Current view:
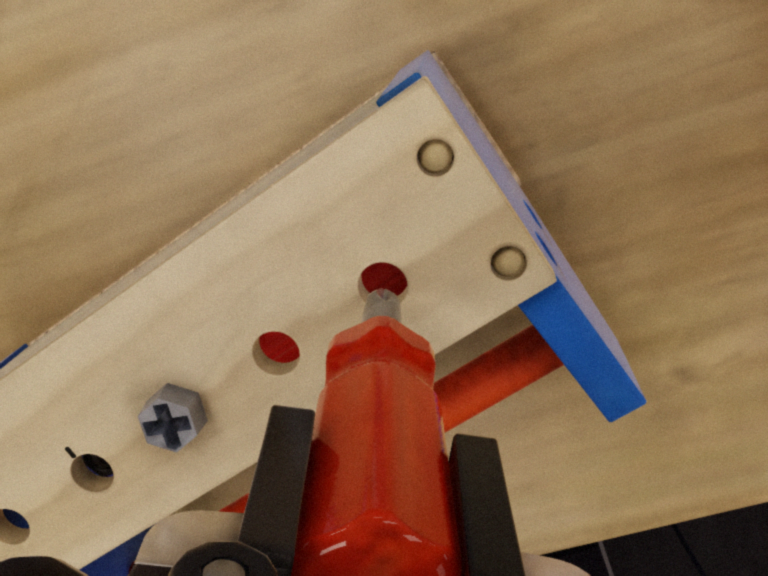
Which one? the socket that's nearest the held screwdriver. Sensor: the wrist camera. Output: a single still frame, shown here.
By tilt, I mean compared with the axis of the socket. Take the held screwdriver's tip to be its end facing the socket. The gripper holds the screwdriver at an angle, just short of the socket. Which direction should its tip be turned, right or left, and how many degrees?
Right, 3.5 degrees

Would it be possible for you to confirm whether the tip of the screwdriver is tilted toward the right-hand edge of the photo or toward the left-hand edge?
It is tilted toward the left-hand edge.

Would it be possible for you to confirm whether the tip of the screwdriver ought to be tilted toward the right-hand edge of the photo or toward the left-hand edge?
It ought to be tilted toward the right-hand edge.

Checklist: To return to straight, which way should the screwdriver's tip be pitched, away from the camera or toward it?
The tip should be pitched 3.0° toward the camera.

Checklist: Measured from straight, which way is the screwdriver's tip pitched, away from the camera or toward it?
The tip is pitched 3.0° away from the camera.

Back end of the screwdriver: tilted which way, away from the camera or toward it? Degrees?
Toward the camera, 3.0°

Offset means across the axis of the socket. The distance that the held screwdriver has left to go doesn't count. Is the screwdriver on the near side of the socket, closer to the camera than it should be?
Yes

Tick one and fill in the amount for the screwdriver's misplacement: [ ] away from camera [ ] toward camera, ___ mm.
Toward camera, 1 mm

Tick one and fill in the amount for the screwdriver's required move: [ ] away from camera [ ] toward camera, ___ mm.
Away from camera, 1 mm
